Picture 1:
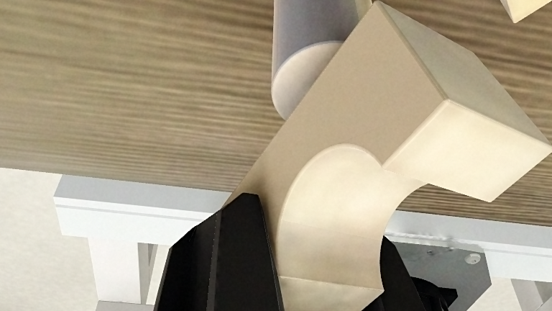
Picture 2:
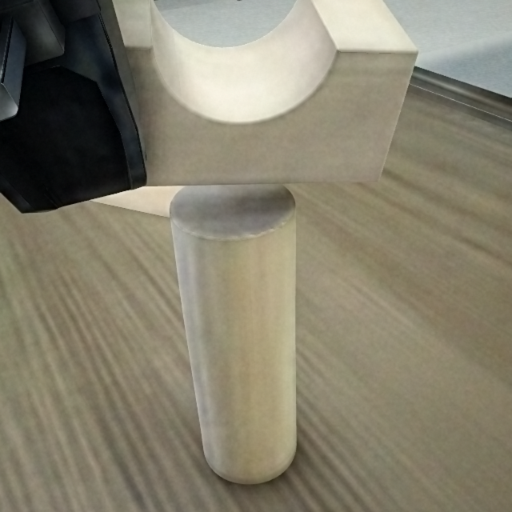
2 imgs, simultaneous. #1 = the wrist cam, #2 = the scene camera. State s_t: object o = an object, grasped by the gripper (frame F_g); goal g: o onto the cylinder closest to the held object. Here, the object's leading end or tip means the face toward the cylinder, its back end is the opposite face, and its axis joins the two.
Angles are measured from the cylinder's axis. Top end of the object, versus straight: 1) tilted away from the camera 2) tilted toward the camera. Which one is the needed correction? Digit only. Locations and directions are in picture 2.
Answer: 1

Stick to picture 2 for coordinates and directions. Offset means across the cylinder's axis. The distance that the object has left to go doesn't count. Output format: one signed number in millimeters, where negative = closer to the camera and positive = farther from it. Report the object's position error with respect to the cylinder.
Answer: -0.6

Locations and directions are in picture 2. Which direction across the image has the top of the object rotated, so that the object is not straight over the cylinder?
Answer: Right
